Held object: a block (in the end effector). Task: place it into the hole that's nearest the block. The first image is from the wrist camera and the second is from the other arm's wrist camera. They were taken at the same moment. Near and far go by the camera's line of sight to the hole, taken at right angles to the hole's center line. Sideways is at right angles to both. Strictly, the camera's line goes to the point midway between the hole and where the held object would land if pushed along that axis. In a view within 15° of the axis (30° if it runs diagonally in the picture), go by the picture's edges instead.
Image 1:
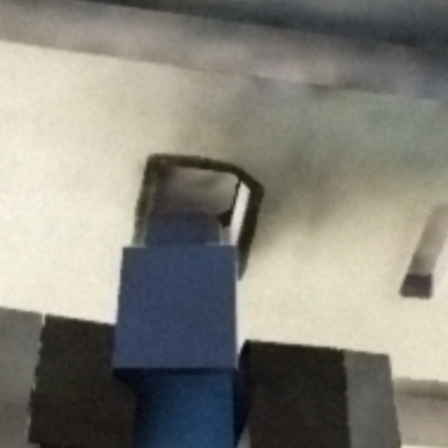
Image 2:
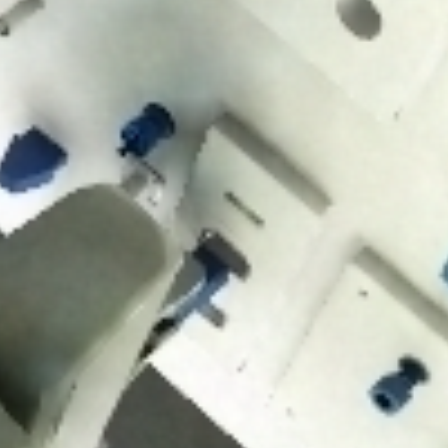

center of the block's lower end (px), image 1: (186, 263)
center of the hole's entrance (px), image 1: (194, 229)
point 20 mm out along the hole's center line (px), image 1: (186, 366)
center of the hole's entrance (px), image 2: (225, 253)
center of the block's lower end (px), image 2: (213, 263)
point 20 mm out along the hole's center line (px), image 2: (189, 285)
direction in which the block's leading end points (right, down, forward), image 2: [0.71, -0.56, 0.42]
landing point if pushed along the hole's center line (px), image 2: (223, 253)
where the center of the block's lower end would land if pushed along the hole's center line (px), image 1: (189, 225)
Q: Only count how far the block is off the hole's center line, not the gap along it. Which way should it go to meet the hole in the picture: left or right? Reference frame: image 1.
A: Right
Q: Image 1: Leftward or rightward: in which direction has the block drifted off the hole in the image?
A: Leftward
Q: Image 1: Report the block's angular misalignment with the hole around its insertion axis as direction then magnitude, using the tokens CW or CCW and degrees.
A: CCW 11
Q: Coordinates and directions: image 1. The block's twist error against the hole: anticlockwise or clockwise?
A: The twist error is anticlockwise.
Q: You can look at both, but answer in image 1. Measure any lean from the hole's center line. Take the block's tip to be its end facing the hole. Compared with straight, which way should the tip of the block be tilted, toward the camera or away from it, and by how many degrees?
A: Toward the camera, 3°
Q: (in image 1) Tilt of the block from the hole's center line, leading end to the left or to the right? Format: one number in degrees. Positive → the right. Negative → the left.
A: -1
